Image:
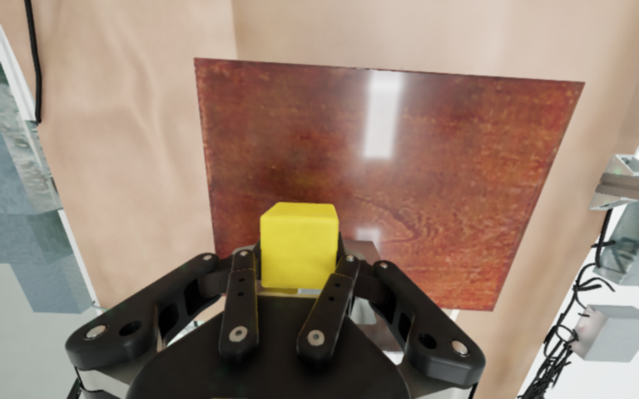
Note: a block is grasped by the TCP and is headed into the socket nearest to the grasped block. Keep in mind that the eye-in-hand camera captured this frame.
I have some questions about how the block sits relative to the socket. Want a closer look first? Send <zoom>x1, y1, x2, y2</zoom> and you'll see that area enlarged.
<zoom>180, 169, 410, 399</zoom>
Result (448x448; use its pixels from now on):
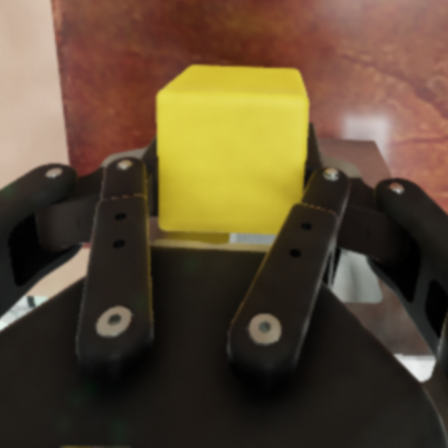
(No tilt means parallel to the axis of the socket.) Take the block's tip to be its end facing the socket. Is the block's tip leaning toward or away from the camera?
It's leaning toward the camera.
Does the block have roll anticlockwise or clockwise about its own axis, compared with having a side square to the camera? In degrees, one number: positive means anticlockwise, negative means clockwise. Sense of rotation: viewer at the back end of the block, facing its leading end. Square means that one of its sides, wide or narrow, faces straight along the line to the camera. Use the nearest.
-5
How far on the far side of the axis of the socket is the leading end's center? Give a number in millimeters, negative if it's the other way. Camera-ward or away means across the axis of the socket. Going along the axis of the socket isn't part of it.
14
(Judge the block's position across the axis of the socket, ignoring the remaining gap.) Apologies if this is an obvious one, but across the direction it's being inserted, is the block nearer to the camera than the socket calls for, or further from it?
further
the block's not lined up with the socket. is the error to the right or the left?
to the left
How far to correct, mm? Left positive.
-25 mm
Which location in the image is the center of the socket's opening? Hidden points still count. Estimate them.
(298,238)
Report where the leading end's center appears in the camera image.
(236,198)
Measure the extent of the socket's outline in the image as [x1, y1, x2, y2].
[220, 193, 384, 303]
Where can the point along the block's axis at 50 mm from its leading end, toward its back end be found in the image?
(239,78)
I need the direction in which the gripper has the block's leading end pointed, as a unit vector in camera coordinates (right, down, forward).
[-0.04, 0.99, 0.16]
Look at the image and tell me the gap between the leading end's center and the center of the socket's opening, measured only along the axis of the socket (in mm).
6 mm
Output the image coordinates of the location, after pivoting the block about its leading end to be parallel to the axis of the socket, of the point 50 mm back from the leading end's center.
(238,83)
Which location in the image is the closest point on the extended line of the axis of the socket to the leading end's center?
(299,225)
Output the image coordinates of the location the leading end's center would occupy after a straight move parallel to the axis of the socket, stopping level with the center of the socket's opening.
(236,210)
